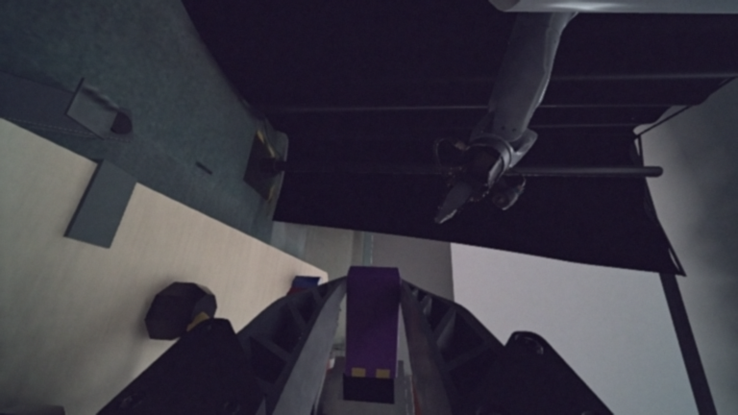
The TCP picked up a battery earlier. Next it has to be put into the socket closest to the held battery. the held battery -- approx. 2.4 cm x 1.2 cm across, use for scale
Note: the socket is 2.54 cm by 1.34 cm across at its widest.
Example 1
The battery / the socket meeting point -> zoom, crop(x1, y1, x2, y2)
crop(260, 225, 450, 415)
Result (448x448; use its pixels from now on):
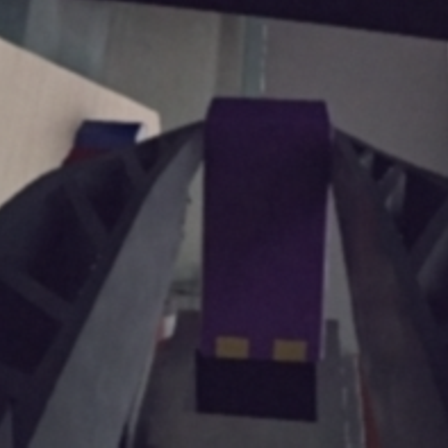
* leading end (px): (261, 339)
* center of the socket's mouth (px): (251, 382)
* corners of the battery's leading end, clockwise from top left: (206, 315), (318, 320), (323, 366), (198, 359)
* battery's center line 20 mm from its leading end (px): (264, 247)
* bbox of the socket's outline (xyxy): [181, 346, 318, 423]
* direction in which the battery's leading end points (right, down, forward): [-0.03, 0.99, 0.12]
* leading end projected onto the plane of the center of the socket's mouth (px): (261, 357)
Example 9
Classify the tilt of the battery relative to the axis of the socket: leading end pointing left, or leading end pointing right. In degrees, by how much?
1.2° left
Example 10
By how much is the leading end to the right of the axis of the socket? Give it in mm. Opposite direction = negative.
+1.8
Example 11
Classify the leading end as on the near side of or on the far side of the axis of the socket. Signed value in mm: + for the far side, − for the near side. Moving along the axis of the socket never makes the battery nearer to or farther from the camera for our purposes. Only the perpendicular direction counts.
+5.5
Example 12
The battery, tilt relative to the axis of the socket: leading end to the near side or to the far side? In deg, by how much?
9.5° to the near side
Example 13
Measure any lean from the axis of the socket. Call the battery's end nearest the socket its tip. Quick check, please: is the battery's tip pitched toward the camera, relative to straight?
Yes
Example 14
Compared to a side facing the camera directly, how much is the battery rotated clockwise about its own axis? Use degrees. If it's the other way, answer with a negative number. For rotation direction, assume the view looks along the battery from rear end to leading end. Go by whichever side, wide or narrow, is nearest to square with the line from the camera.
+0.1
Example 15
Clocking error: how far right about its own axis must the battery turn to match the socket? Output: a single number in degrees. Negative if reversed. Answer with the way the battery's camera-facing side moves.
-2.2
